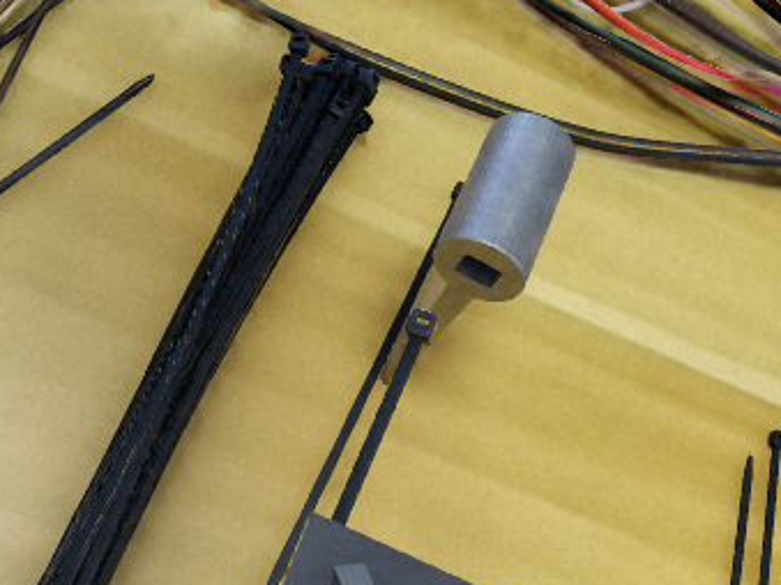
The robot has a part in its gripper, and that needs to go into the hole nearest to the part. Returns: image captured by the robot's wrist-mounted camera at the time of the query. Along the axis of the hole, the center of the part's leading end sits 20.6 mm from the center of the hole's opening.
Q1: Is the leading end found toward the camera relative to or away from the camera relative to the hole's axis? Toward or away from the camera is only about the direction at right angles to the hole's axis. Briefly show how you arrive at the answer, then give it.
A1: Leading end at [426, 314], hole at [478, 271]
Gap along the axis ≈ 20.6 mm
Pushed straight in, it lands at [462, 233]
Its miss has a component of 28.5 px toward the camera
Scale that way ≈ 2.81 px/mm
Offset = 28.5 / 2.81 = 10.1 mm
=> Toward

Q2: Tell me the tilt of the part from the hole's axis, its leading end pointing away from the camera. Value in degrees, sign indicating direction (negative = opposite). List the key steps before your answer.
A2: Leading end at [426, 314]
30 mm back along its center line: [366, 454]
If it were straight, that would be at [367, 447]
The difference has a component of 8.5 px away from the camera
At about 2.08 px/mm, that's 8.5 / 2.08 = 4.1 mm
Its rear end leans asin(4.1 / 30) = 8° that way, so its leading end points toward the camera
=> -8
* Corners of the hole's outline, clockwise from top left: [466, 253], [503, 273], [489, 289], [453, 269]
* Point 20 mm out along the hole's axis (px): [445, 348]
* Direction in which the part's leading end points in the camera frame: [0.37, -0.87, 0.32]
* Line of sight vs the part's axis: 67 degrees
